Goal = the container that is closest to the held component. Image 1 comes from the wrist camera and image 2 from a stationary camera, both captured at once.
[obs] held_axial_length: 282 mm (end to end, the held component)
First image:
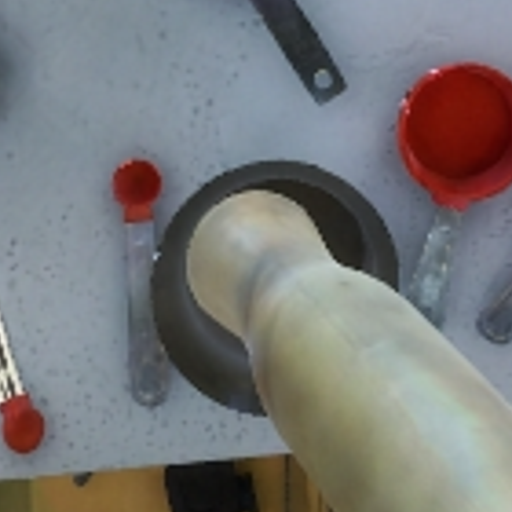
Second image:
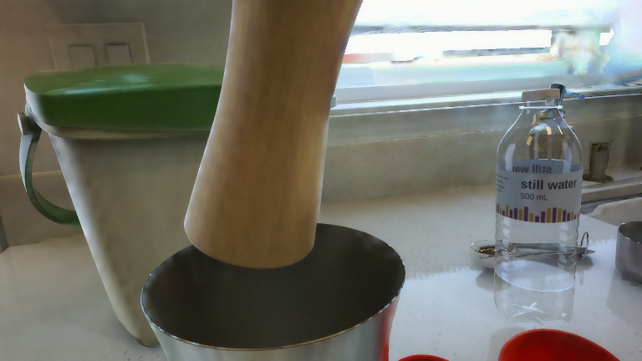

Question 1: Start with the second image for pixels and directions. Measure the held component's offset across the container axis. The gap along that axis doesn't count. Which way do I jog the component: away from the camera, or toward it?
toward

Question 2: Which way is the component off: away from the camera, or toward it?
away

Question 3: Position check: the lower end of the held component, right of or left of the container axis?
Left

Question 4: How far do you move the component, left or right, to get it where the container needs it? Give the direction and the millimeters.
7.4 mm right

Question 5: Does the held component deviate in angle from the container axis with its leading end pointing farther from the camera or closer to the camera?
Farther

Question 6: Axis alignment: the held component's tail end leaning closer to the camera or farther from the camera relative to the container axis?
Closer

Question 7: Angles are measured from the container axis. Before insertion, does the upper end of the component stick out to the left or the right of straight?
right
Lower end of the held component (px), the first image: (253, 257)
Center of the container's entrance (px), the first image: (276, 286)
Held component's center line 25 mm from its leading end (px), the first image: (271, 279)
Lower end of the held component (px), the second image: (250, 233)
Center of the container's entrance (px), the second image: (277, 269)
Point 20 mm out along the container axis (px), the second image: (272, 209)
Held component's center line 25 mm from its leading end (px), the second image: (264, 164)
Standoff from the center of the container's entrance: 9.3 mm
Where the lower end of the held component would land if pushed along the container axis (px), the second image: (253, 259)
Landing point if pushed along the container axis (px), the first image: (254, 255)
